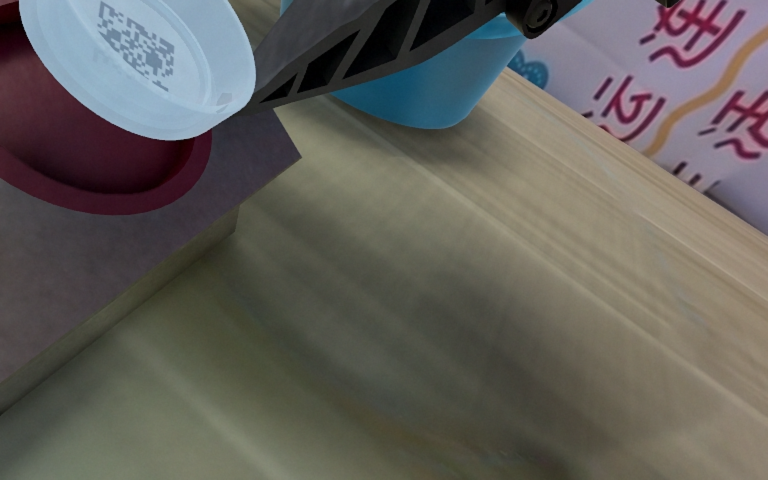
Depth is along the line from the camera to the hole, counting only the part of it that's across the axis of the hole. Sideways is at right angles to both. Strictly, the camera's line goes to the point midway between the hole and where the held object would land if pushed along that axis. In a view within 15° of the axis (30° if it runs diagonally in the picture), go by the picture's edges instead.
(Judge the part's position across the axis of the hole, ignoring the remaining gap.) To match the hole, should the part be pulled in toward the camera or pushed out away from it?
Pulled in
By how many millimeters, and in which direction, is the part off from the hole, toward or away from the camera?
4.7 mm away from the camera
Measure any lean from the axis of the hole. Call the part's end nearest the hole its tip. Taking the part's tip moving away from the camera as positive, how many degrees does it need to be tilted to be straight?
8°
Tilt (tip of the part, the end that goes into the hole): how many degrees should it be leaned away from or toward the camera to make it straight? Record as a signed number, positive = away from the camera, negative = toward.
8°
